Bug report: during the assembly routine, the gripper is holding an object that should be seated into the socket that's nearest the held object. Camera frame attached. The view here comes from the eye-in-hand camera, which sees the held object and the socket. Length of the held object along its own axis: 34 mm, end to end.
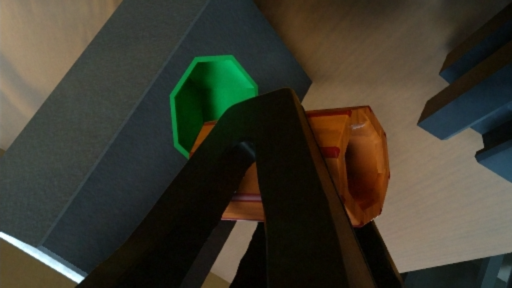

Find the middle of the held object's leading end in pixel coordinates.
(223, 167)
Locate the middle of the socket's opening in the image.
(218, 113)
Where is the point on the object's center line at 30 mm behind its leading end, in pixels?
(346, 165)
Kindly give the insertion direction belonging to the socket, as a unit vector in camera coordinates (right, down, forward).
[-0.70, -0.06, 0.71]
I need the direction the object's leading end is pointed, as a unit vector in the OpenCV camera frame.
[-0.80, 0.04, 0.60]
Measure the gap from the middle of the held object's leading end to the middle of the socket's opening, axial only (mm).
3.9 mm
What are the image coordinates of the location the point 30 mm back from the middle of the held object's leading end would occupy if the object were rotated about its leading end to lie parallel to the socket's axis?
(333, 182)
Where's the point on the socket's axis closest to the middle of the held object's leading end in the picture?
(230, 114)
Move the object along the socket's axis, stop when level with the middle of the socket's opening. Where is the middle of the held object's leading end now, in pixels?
(211, 165)
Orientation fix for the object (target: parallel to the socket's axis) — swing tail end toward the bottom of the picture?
Yes
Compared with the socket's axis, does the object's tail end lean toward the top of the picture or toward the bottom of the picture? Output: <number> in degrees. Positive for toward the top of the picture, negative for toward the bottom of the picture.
6
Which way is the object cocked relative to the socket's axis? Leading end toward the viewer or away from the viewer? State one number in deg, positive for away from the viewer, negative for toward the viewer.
-8
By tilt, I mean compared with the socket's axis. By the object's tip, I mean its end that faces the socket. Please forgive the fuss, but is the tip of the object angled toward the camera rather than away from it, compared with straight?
Yes
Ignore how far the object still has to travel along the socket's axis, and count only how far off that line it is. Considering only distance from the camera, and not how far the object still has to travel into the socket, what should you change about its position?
Move it farther from the camera
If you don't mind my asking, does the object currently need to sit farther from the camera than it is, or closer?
farther
